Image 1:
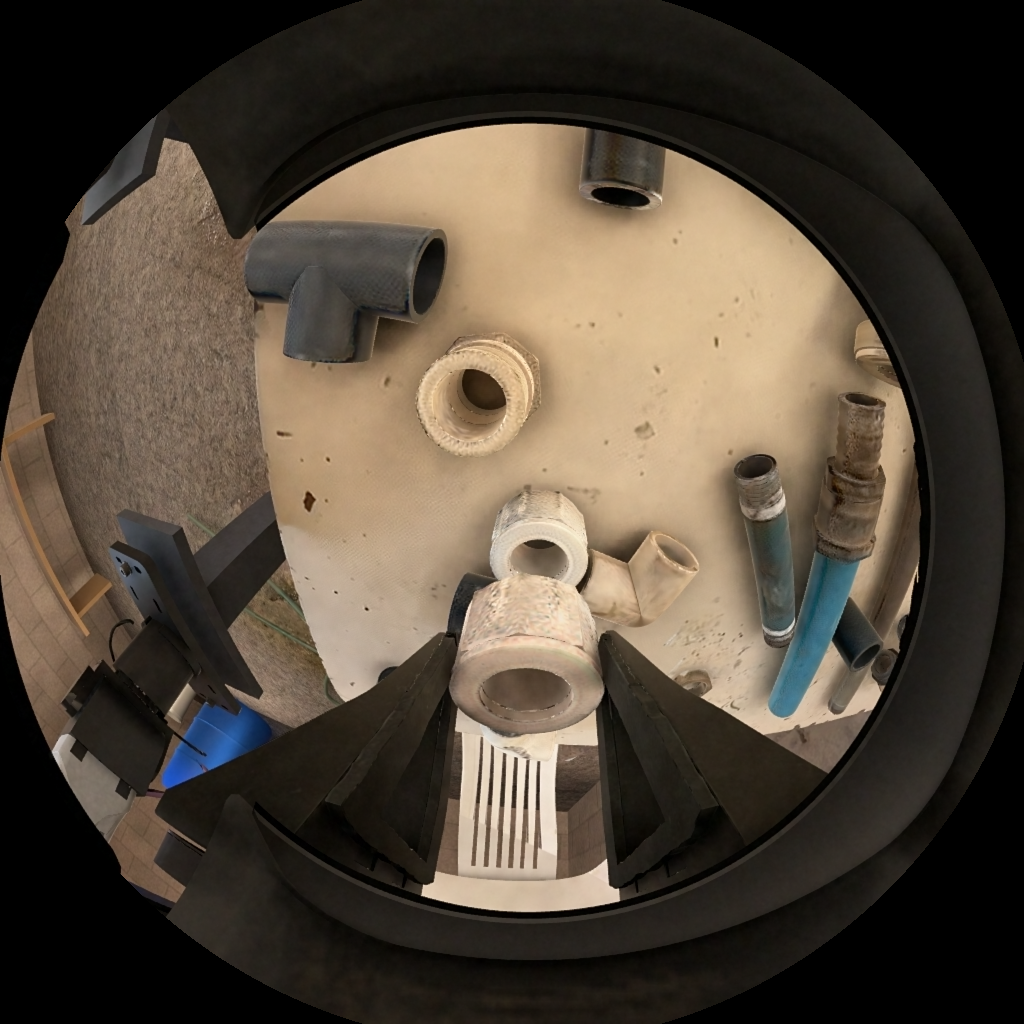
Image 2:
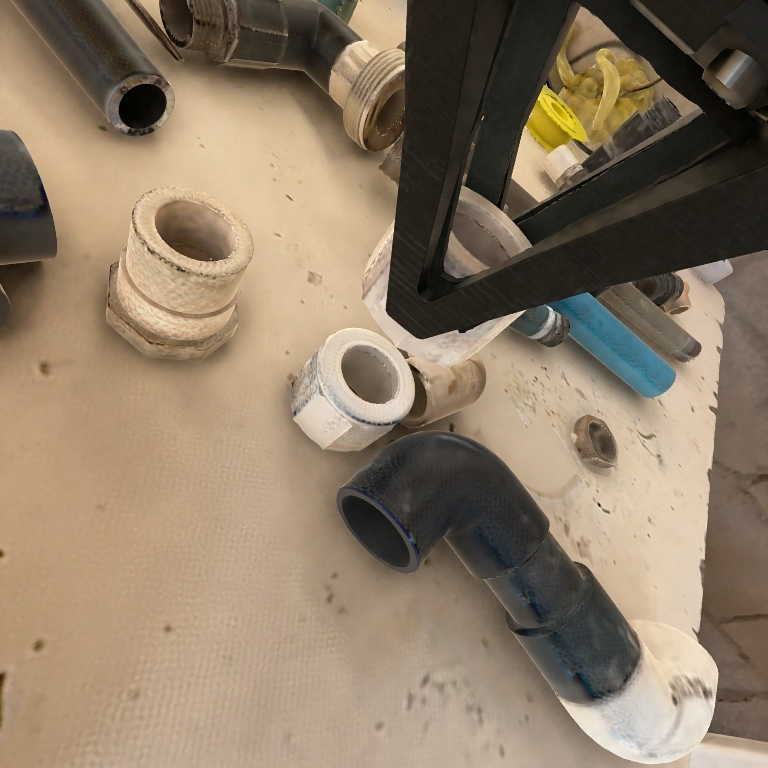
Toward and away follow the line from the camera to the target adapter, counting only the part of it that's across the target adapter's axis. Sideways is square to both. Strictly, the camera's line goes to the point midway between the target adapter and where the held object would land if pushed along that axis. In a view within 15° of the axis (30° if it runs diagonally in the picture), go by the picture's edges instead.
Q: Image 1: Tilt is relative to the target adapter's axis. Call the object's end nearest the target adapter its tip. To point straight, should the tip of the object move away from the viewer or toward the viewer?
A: toward

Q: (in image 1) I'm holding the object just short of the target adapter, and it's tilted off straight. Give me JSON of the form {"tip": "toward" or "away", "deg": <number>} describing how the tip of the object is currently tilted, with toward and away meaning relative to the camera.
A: {"tip": "away", "deg": 4}

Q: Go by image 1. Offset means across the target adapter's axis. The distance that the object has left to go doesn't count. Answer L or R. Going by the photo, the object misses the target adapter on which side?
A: L

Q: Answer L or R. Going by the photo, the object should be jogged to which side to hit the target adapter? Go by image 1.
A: R

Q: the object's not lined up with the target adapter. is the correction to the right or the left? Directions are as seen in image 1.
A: to the right

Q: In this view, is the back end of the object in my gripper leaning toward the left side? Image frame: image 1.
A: No

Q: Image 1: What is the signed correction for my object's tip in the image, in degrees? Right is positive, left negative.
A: 2°

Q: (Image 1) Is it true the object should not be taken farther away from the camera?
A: No
